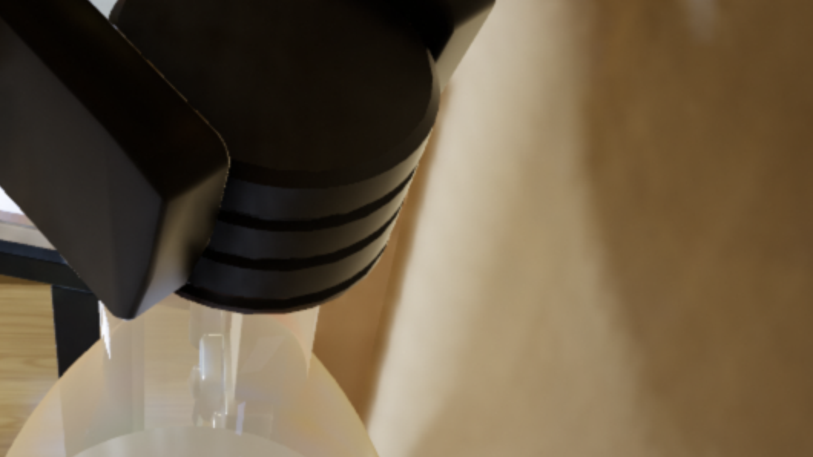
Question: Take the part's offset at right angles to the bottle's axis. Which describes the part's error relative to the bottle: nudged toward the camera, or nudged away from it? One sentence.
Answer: It's nudged toward the camera.
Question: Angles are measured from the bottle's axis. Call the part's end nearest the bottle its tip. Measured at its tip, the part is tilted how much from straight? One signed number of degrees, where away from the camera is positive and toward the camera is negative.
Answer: +6°
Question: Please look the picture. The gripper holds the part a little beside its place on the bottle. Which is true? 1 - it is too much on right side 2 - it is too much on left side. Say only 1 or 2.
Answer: 1
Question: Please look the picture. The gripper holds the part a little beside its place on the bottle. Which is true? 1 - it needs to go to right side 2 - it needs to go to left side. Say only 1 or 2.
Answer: 2
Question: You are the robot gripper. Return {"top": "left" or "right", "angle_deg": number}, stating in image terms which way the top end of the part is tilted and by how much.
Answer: {"top": "right", "angle_deg": 5}
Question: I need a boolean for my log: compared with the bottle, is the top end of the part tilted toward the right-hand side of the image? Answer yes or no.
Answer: yes
